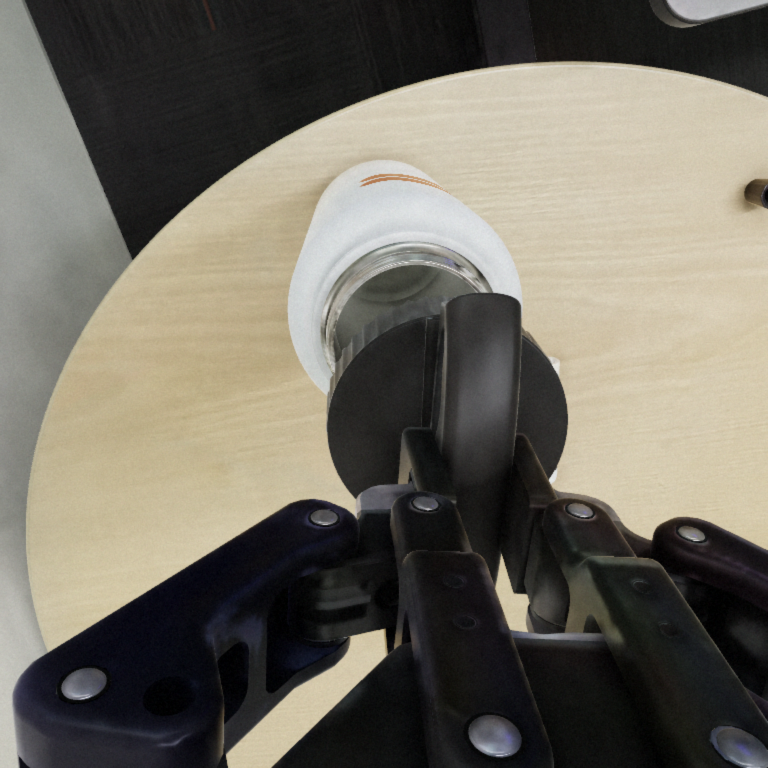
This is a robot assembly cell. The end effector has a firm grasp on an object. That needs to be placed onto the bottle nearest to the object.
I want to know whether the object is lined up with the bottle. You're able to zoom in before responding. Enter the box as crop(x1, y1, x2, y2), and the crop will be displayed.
crop(270, 170, 650, 550)
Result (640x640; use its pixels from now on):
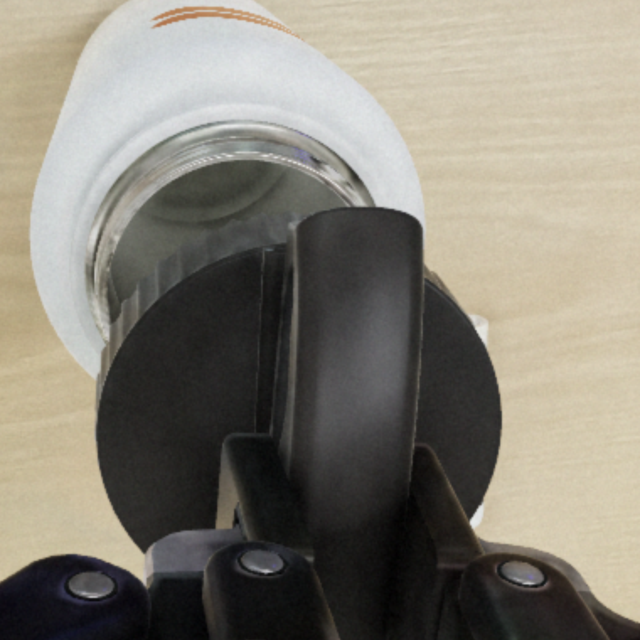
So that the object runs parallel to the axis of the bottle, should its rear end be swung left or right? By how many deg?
0°
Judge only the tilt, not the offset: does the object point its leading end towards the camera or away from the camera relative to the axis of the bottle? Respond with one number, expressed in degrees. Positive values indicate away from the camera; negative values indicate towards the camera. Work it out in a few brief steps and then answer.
If it were straight, the object would be seen about 24° from end-on
It's seen about 22° from end-on
Its rear end leans 24 - 22 = 2° towards the camera, so its leading end points away from the camera
=> 2
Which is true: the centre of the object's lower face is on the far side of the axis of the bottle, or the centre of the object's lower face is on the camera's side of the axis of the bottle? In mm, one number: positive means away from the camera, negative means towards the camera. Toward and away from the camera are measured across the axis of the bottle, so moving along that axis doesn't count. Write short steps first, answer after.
Leading end at [286, 394], bottle at [242, 294]
Gap along the axis ≈ 25.3 mm
Pushed straight on, it lands at [271, 346]
Its miss has a component of 57.7 px away from the camera
Scale that way ≈ 4.69 px/mm
Offset = 57.7 / 4.69 = 12.3 mm
=> 12.3
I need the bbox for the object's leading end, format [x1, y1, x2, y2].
[96, 210, 474, 561]
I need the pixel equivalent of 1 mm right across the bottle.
5.0
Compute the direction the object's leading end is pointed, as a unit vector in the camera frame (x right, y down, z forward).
[-0.04, -0.34, 0.94]
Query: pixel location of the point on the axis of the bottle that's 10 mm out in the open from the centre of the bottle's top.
[247, 311]
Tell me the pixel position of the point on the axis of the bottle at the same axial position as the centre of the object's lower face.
[255, 338]
